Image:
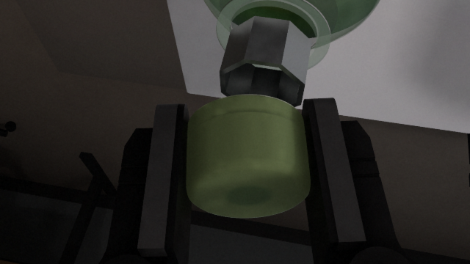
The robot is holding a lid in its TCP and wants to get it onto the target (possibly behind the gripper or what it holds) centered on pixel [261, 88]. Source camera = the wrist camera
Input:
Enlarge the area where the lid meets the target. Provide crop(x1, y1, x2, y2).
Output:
crop(90, 0, 340, 250)
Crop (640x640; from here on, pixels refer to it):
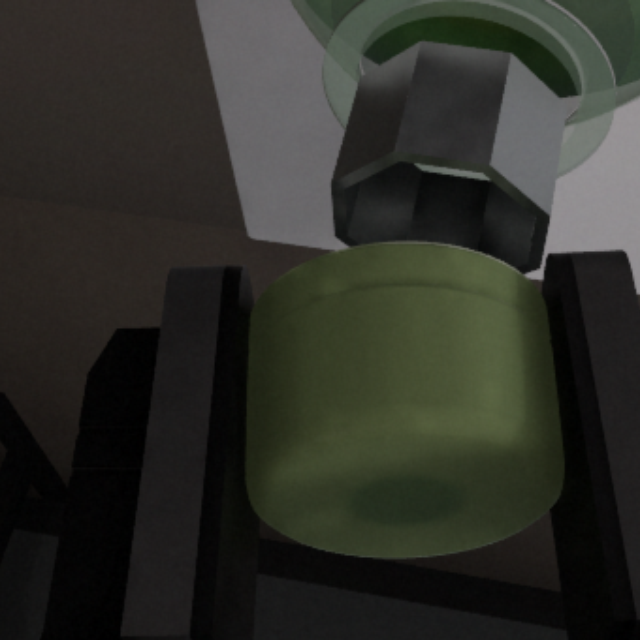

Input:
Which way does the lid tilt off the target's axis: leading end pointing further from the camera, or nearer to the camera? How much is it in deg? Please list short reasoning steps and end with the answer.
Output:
If it were straight, the lid would be seen about 60° from end-on
It's seen about 57° from end-on
Its back end leans 60 - 57 = 3° nearer to the camera, so its leading end points further from the camera
So: Further, 3°

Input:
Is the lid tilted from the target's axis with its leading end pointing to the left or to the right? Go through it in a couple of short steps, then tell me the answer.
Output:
Leading end at (398, 333)
10 mm back along its center line: (402, 423)
If it were straight, that would be at (378, 423)
The difference has a component of 23.5 px to the right
At about 10.77 px/mm, that's 23.5 / 10.77 = 2.2 mm
Its back end leans asin(2.2 / 10) = 13° that way, so its leading end points to the left
So: Left

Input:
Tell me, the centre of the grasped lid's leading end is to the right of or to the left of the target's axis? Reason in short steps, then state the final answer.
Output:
Leading end at (398, 333), target at (437, 227)
Gap along the axis ≈ 13.4 mm
Pushed straight on, it lands at (422, 223)
Its miss has a component of 15.9 px to the left
Scale that way ≈ 9.69 px/mm
Offset = 15.9 / 9.69 = 1.6 mm
So: Left

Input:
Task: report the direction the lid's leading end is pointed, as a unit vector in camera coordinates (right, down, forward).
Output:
[-0.03, -0.84, 0.55]

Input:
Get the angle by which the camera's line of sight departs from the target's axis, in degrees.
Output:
54°

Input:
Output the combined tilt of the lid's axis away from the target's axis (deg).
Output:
13°

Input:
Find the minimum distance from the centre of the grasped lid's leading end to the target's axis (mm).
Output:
1.6 mm
